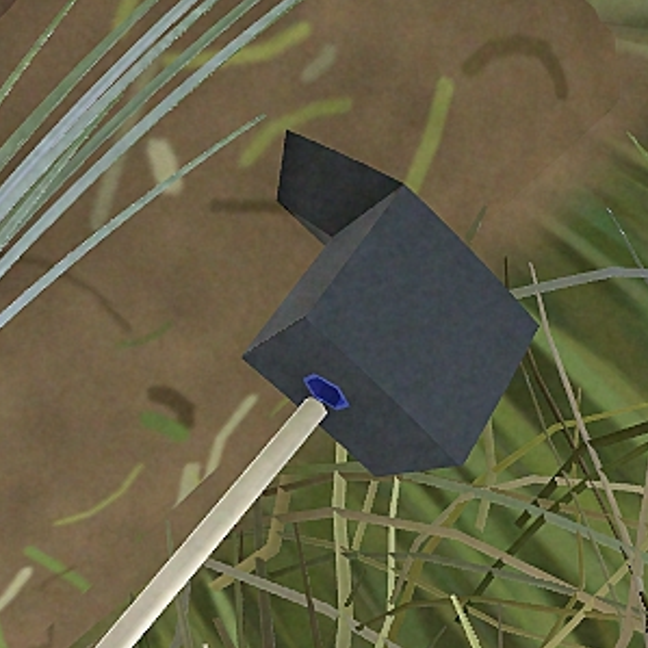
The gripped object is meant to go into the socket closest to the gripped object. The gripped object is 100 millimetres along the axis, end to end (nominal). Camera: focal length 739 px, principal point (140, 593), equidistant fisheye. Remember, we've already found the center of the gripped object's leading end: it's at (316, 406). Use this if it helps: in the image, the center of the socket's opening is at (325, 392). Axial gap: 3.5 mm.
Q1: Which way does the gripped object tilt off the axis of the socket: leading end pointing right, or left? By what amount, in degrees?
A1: right, 5°
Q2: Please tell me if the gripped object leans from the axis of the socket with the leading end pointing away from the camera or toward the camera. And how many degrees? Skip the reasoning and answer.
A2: away, 3°
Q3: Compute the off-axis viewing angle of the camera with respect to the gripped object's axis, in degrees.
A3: 62°
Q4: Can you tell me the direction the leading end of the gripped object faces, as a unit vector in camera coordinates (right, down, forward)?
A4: [0.64, -0.75, 0.14]
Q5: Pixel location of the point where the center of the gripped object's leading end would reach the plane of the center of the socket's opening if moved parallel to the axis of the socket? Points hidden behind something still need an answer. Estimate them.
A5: (325, 392)
